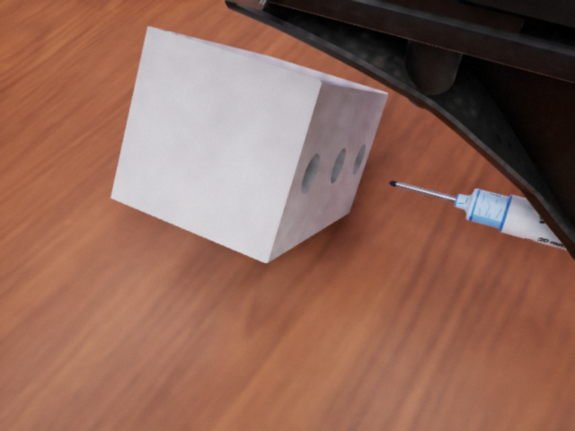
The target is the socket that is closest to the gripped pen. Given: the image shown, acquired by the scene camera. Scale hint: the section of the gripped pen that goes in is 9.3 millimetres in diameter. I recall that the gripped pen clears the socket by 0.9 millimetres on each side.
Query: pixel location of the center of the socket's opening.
(338, 165)

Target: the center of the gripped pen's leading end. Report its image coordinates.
(389, 182)

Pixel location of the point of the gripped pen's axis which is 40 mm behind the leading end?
(532, 220)

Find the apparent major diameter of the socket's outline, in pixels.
37 px

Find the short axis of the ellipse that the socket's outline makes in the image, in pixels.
8 px

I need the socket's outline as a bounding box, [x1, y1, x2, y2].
[330, 148, 345, 183]

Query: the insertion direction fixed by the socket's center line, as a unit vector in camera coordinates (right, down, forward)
[-0.89, -0.35, 0.28]

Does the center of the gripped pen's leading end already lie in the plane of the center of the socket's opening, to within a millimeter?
No

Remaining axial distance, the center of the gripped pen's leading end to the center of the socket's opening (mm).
16.0 mm

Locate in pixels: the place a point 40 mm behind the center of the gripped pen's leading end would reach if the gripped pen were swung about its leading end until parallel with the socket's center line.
(528, 231)

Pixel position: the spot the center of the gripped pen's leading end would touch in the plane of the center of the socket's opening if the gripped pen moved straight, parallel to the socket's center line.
(339, 164)

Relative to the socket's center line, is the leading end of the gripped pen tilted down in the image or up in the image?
Down

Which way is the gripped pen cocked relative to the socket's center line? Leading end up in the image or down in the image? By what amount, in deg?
Down, 5°
